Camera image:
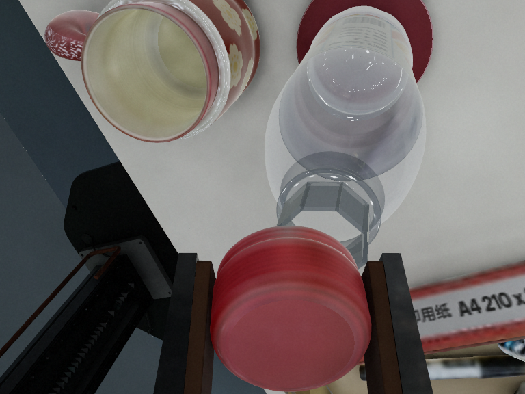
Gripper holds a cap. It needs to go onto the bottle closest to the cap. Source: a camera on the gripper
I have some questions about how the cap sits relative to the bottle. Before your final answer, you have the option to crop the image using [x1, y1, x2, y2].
[190, 84, 500, 394]
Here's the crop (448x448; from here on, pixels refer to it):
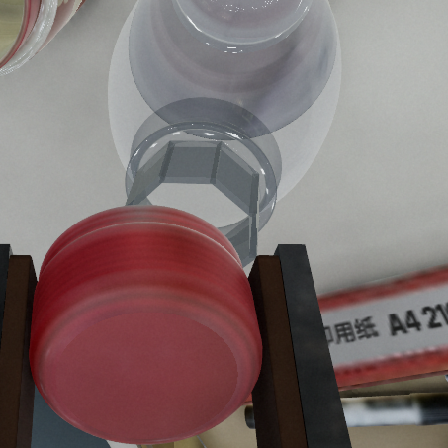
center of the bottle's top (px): (189, 233)
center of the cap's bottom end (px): (140, 287)
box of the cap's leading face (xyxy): [39, 202, 243, 359]
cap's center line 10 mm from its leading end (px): (143, 334)
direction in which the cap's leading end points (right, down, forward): [0.01, -0.51, 0.86]
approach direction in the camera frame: [0.23, -0.49, 0.84]
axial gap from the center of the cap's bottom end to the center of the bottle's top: 26 mm
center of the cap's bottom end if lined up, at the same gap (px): (169, 329)
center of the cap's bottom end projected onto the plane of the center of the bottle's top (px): (166, 196)
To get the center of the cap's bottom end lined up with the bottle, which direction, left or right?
right
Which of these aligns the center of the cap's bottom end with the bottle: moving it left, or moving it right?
right
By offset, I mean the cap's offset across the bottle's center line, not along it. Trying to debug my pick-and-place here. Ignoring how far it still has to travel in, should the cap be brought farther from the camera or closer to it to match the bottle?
Farther
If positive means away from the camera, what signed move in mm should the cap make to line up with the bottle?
+7 mm
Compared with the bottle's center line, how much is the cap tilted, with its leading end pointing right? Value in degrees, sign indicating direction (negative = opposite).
-13
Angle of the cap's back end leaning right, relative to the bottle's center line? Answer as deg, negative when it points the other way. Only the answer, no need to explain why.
13
